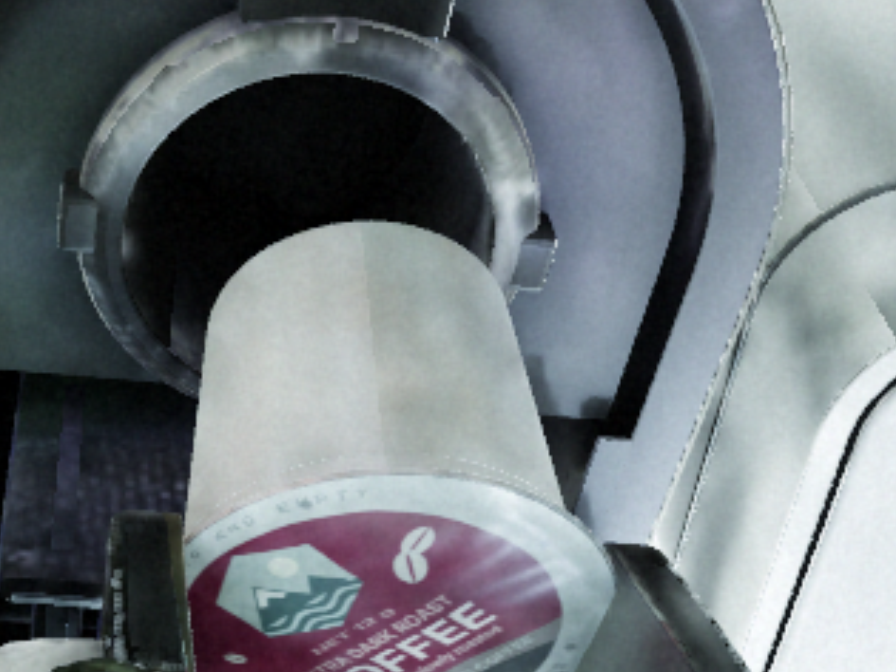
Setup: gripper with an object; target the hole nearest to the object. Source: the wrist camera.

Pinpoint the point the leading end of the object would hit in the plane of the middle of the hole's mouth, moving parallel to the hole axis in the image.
[352, 307]

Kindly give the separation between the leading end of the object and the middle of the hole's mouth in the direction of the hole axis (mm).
5.9 mm

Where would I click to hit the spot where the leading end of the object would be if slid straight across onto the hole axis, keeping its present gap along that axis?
[310, 274]

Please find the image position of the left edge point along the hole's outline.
[124, 276]

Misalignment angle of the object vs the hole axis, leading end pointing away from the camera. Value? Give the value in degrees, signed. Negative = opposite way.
-9

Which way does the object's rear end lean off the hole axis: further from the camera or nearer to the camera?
Further

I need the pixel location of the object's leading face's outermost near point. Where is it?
[341, 218]

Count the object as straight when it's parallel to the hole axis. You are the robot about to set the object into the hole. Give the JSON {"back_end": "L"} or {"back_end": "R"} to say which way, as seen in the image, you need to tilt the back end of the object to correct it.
{"back_end": "R"}

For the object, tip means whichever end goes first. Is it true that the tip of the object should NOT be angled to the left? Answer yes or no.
no

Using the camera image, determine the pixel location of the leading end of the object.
[355, 333]

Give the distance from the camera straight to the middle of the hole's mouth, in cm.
19.9 cm

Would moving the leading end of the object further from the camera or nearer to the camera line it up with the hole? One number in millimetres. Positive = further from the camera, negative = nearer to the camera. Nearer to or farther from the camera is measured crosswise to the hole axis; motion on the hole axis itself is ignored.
-9.6

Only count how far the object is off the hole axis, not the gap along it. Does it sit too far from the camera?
Yes.

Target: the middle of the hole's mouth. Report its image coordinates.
[307, 248]
